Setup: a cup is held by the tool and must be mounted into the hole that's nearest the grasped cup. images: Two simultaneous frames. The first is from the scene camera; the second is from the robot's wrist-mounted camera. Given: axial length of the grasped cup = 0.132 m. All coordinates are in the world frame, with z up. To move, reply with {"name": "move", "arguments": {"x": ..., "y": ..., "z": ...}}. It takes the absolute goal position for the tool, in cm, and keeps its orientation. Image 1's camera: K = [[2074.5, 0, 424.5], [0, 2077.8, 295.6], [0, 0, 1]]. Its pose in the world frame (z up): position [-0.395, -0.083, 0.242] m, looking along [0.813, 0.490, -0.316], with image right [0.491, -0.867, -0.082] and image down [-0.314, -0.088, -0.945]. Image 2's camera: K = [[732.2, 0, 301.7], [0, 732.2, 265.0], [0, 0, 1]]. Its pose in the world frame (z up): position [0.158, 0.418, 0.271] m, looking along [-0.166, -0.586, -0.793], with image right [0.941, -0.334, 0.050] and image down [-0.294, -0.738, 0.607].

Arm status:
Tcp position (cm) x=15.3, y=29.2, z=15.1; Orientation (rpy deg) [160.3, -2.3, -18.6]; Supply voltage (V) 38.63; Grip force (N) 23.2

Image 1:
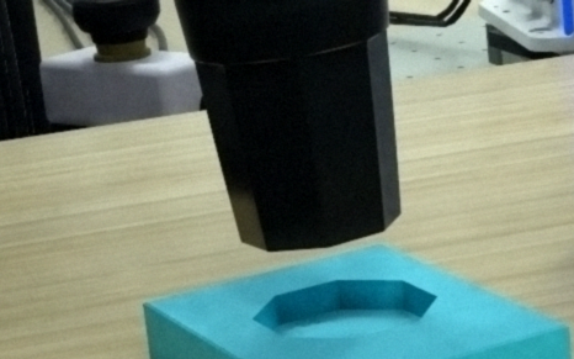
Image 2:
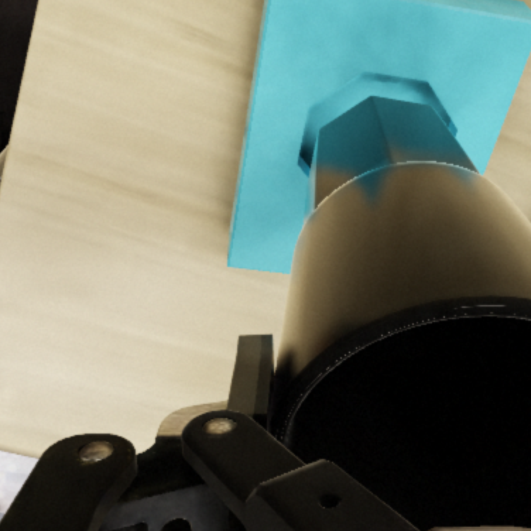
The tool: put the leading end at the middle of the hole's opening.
{"name": "move", "arguments": {"x": 15.2, "y": 28.5, "z": 12.4}}

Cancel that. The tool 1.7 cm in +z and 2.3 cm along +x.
{"name": "move", "arguments": {"x": 17.6, "y": 29.2, "z": 16.8}}
